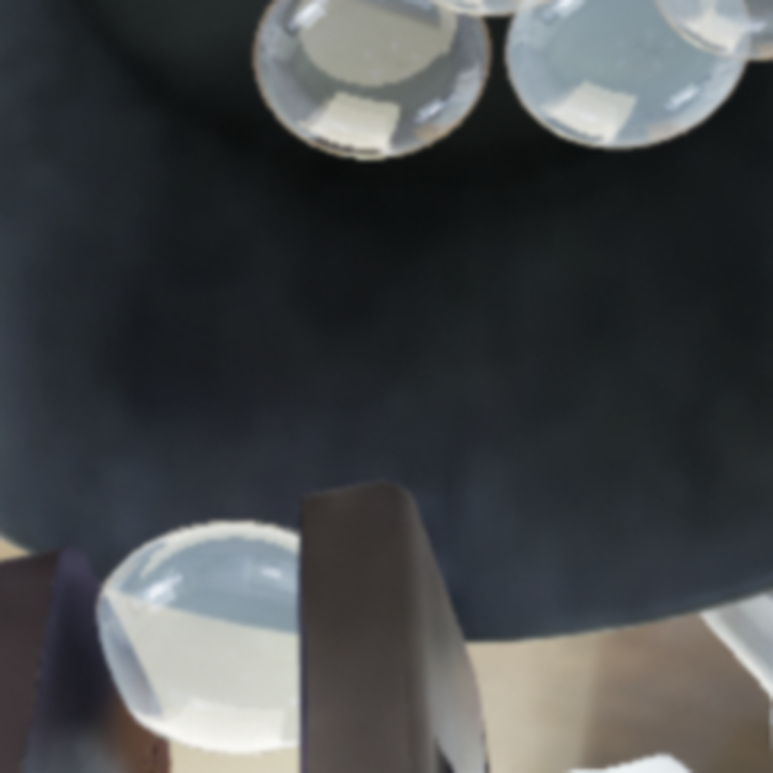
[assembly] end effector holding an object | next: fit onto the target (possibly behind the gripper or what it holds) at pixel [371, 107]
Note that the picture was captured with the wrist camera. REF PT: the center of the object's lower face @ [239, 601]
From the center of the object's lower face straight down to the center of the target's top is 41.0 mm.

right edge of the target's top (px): [443, 109]
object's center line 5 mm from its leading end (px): [236, 658]
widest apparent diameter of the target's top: 144 px
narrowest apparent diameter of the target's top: 107 px
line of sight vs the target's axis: 43 degrees
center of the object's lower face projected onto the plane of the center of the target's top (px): [266, 170]
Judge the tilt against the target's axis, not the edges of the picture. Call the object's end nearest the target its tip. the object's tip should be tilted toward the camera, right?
yes
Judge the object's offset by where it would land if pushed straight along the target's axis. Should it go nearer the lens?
Yes
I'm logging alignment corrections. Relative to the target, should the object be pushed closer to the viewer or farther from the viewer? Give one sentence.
It should be pushed closer to the viewer.
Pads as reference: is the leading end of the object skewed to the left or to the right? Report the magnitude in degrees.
0 degrees
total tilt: 12 degrees
